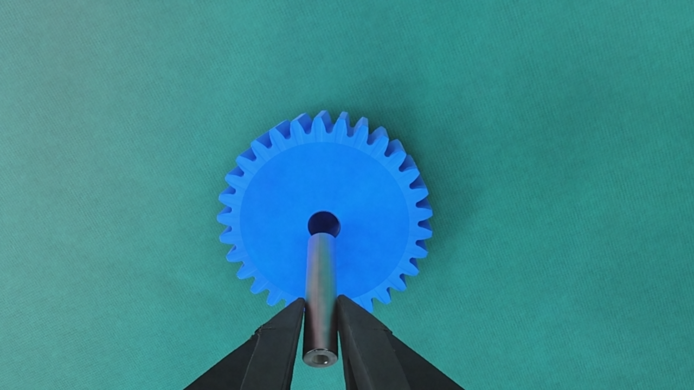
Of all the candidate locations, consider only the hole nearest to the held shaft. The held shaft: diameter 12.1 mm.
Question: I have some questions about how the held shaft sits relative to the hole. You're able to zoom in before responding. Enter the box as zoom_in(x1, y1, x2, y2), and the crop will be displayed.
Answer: zoom_in(250, 190, 400, 340)
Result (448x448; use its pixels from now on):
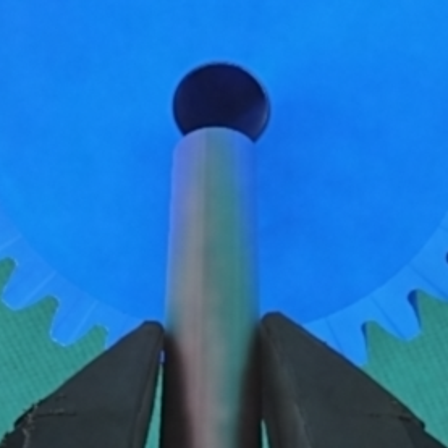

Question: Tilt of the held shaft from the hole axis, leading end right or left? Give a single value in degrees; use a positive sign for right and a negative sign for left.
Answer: -9

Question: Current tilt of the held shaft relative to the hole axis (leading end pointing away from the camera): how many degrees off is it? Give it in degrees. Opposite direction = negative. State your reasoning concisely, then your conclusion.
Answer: If it were straight, the held shaft would be seen about 23° from end-on
It's seen about 47° from end-on
Its tail end leans 47 - 23 = 24° farther from the camera, so its leading end points closer to the camera
Answer: -24

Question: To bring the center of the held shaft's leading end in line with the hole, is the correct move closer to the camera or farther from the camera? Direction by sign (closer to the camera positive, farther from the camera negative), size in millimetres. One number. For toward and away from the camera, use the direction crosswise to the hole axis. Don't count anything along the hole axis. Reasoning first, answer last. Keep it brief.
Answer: Leading end at (215, 155), hole at (221, 108)
Gap along the axis ≈ 12.9 mm
Pushed straight in, it lands at (223, 122)
Its miss has a component of 13.3 px farther from the camera
Scale that way ≈ 6.19 px/mm
Offset = 13.3 / 6.19 = 2.1 mm
Answer: 2.1
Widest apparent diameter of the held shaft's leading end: 85 px
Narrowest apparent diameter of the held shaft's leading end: 58 px
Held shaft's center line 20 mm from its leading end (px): (213, 267)
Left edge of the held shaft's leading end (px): (173, 150)
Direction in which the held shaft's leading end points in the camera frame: [-0.03, -0.65, 0.76]
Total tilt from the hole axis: 25°
